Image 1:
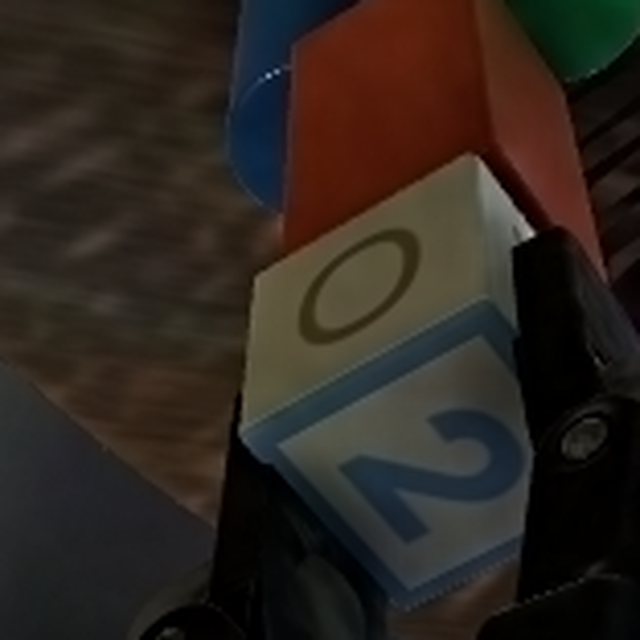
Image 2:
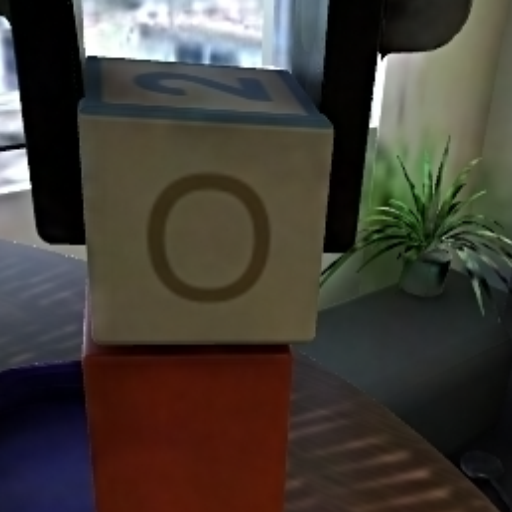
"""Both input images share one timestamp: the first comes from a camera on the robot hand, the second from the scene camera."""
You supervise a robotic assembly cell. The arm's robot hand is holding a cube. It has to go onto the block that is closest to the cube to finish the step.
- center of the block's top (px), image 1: (450, 291)
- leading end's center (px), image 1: (432, 302)
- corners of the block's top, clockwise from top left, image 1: (275, 262), (493, 138), (620, 320), (412, 429)
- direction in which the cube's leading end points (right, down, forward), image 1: [-0.05, -0.56, 0.82]
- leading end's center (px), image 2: (197, 301)
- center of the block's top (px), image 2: (184, 310)
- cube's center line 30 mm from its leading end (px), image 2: (199, 89)
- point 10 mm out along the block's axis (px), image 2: (183, 247)
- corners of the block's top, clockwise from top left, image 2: (85, 271), (267, 272), (295, 354), (80, 357)
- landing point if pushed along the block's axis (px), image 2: (197, 313)
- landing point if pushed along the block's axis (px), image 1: (432, 293)
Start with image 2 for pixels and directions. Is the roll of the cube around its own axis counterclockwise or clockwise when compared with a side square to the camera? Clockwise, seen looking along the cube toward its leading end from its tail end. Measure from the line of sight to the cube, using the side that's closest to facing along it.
counterclockwise
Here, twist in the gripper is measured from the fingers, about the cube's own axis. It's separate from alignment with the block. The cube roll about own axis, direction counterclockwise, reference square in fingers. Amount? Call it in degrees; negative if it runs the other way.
+1
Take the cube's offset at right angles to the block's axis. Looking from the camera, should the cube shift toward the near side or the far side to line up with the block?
Far side
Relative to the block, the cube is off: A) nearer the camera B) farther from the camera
A
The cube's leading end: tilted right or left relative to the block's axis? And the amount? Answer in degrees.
left, 1 deg
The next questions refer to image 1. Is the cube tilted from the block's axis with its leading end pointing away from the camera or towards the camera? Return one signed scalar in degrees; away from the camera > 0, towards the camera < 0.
0
